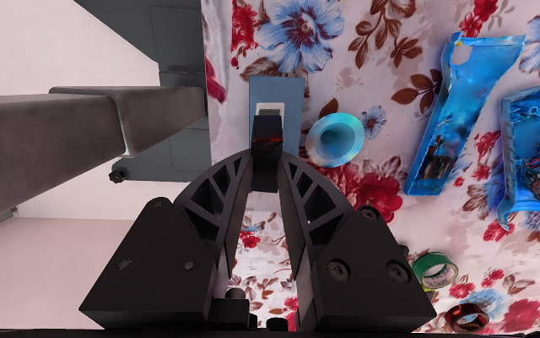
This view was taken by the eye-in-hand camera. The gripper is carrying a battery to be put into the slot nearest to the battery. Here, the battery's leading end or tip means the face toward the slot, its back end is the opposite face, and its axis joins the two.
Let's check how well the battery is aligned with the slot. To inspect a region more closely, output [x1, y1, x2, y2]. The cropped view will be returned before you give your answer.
[190, 80, 310, 200]
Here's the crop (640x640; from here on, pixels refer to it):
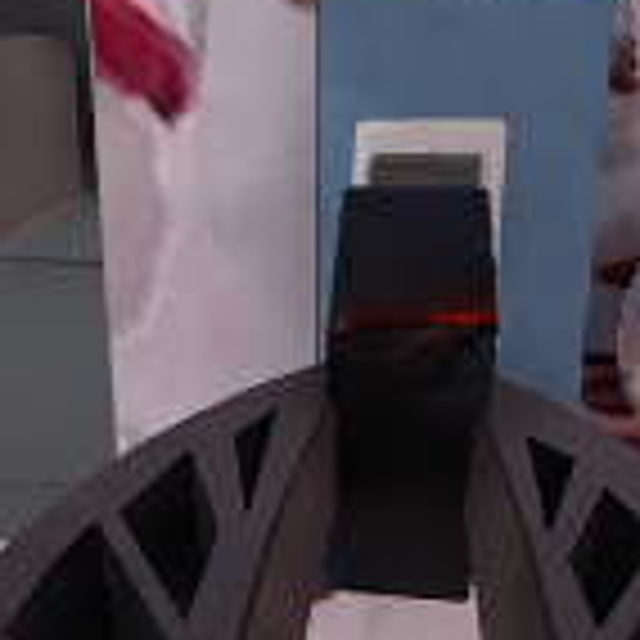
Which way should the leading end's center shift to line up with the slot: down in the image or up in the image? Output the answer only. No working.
Down
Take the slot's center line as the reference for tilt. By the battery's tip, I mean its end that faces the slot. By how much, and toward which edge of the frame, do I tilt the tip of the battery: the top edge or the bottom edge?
22° toward the bottom edge
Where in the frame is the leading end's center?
(403, 335)
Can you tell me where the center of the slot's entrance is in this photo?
(417, 296)
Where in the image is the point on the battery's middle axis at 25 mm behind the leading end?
(400, 472)
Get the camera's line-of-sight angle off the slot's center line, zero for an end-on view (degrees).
13°
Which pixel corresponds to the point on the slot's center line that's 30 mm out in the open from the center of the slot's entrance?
(420, 346)
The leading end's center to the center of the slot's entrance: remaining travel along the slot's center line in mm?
Can't tell exactly from nearly end-on: roughly 31 to 49 mm. A look from the side would settle it.
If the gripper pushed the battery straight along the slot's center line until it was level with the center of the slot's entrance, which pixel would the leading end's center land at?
(403, 269)
